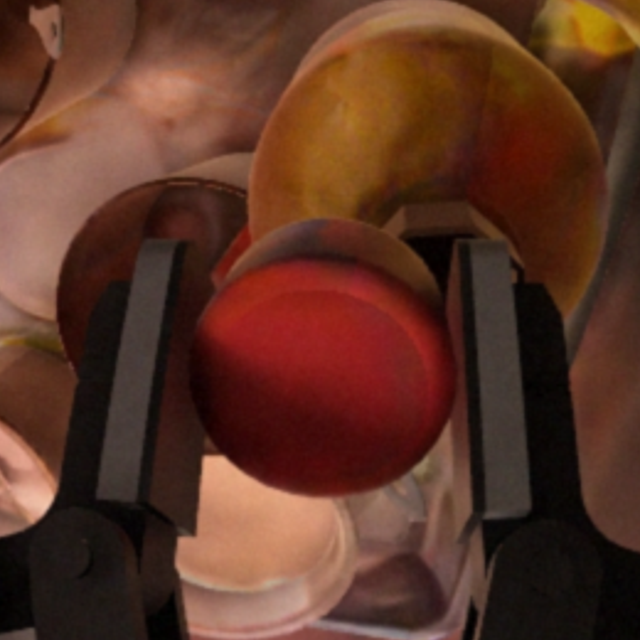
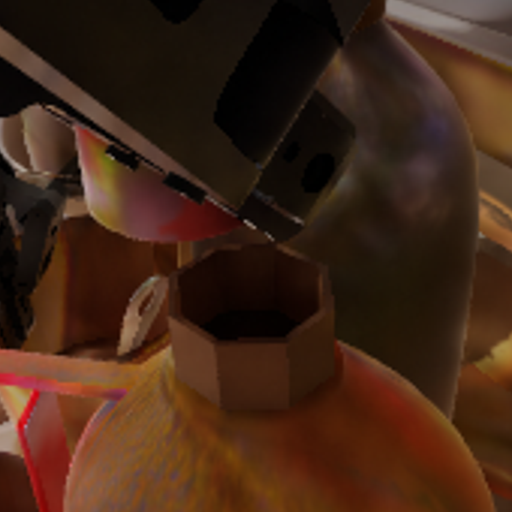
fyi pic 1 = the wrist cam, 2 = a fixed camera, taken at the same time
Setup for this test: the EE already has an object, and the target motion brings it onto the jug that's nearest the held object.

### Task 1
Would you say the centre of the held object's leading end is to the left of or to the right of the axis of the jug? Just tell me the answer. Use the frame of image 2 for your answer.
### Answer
Left

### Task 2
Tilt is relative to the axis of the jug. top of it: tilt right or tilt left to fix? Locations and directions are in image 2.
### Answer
left

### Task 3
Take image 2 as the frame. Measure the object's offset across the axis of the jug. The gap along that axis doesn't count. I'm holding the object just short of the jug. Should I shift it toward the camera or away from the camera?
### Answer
I should shift it toward the camera.

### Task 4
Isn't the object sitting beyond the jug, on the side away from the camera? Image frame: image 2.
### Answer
Yes
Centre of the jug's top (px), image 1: (444, 305)
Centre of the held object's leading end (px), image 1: (331, 328)
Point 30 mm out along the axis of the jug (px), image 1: (458, 389)
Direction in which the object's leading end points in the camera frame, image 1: [-0.02, -0.30, 0.95]
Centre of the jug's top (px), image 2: (247, 290)
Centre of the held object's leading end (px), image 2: (180, 191)
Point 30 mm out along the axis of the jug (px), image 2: (237, 145)
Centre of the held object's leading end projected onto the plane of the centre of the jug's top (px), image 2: (186, 246)
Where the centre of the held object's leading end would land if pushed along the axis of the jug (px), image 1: (337, 297)

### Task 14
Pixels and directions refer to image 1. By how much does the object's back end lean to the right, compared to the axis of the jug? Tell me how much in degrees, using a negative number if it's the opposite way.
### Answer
1.0

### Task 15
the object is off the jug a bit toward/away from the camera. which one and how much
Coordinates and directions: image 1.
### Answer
toward, 1 mm

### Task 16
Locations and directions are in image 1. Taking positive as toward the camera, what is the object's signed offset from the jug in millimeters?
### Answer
+1 mm
